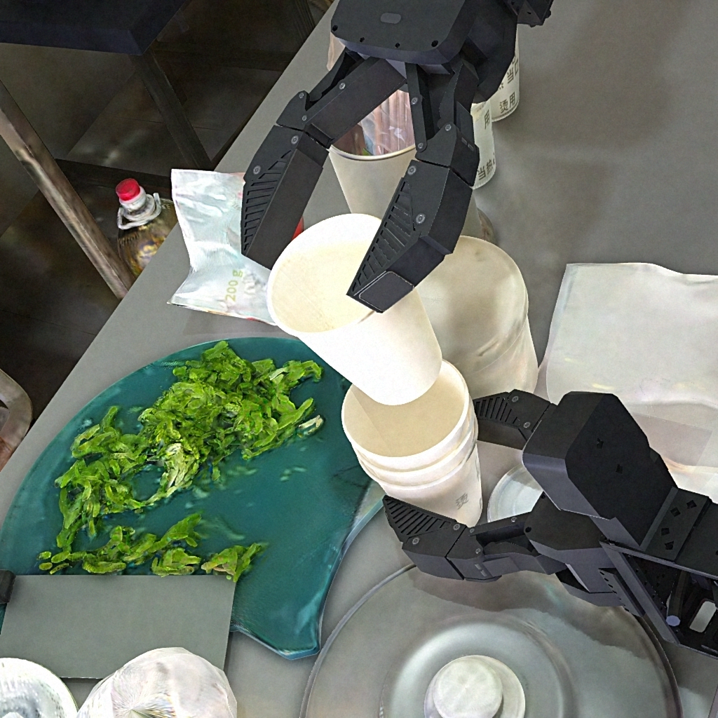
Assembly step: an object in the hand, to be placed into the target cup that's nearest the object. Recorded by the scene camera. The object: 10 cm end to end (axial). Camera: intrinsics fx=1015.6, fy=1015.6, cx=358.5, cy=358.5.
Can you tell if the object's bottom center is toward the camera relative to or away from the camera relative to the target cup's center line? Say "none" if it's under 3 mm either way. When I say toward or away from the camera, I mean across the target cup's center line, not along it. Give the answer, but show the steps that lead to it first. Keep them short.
Bottom at x=401, y=367, target cup at x=404, y=404
Gap along the axis ≈ 18.8 mm
Pushed straight in, it lands at x=409, y=385
Its miss has a component of 15.7 px away from the camera
Scale that way ≈ 1.29 px/mm
Offset = 15.7 / 1.29 = 12.2 mm
Answer: away
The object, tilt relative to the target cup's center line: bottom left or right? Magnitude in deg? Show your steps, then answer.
Bottom at x=401, y=367
50 mm back along its center line: x=368, y=322
If it were straight, that would be at x=380, y=316
The difference has a component of 13.4 px left
At about 1.76 px/mm, that's 13.4 / 1.76 = 7.6 mm
Its top leans asin(7.6 / 50) = 9° that way, so its bottom points right
Answer: right, 9°
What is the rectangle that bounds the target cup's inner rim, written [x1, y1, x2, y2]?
[345, 354, 464, 457]
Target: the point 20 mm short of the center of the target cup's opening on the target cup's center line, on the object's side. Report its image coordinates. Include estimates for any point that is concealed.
x=396, y=385
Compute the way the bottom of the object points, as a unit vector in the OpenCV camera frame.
[0.41, 0.51, 0.76]
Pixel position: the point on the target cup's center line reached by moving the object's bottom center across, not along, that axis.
x=396, y=386
